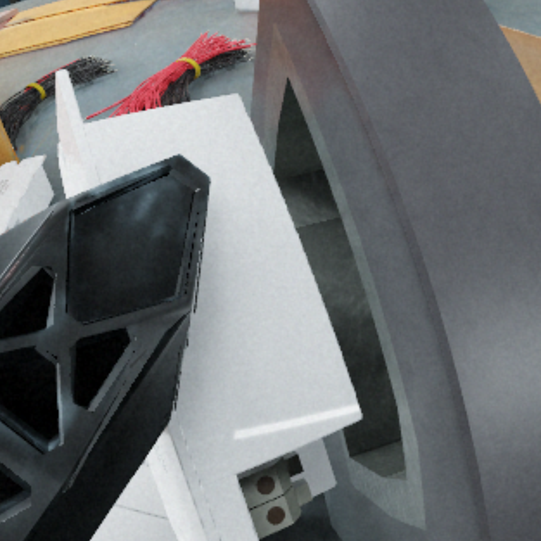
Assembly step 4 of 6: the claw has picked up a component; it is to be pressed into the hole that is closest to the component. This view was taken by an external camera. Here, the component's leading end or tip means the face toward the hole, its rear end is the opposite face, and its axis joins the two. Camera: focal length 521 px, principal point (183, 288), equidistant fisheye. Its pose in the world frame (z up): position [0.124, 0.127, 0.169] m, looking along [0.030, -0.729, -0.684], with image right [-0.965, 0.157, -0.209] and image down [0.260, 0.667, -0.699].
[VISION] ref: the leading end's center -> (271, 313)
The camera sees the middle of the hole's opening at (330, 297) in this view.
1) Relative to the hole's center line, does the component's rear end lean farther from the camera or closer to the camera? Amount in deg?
closer, 16.3°
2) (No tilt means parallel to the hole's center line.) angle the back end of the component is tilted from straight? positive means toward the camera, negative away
+16.3°
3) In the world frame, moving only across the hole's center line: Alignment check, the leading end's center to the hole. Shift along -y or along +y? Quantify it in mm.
0 mm
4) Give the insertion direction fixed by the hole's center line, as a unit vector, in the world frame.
[-1.00, 0.00, 0.00]
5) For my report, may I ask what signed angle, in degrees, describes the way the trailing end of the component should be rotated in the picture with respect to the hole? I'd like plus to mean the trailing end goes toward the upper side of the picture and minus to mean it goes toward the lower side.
+3.0°
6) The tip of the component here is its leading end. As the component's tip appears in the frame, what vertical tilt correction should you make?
Tip tilted down
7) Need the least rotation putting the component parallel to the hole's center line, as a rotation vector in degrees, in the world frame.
[0, 10, -13]
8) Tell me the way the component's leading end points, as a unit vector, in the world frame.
[-0.96, -0.22, -0.17]
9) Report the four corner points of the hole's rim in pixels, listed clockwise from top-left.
(287, 75), (418, 499), (349, 457), (268, 175)
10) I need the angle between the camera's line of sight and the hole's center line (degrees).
76.4°
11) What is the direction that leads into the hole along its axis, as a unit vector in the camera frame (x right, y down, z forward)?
[0.97, -0.26, -0.03]
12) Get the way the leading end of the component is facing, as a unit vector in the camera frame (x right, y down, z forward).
[0.93, -0.28, 0.25]
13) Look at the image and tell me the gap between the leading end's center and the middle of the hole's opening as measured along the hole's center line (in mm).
11 mm
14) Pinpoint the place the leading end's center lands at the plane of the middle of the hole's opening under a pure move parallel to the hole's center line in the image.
(330, 296)
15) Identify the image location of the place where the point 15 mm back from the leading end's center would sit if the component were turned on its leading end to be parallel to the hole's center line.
(186, 335)
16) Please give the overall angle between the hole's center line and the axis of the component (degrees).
16.5°
